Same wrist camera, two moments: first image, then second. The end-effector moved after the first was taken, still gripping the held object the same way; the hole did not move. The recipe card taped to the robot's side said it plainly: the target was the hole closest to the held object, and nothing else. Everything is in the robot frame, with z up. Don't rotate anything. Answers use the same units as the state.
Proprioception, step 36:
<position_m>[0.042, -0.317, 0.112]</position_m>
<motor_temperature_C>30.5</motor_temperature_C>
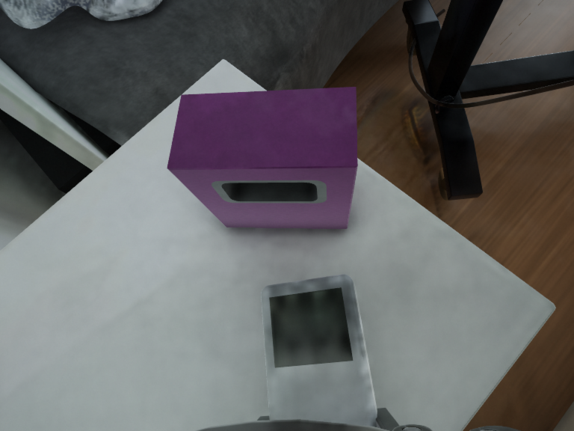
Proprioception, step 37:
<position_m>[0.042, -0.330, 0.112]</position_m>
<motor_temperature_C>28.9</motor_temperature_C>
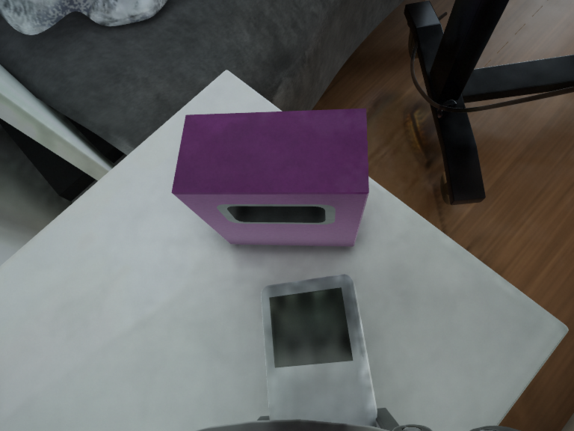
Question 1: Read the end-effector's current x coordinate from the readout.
0.042
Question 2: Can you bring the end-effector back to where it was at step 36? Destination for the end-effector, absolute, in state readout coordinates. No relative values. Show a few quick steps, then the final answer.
Now at [0.042, -0.330, 0.112]
Move by [0.000, 0.013, 0.000]
x: 0.042 + 0.000 = 0.042
y: -0.330 + 0.013 = -0.317
z: 0.112 + 0.000 = 0.112
So: [0.042, -0.317, 0.112]
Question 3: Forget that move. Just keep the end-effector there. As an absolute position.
[0.042, -0.330, 0.112]
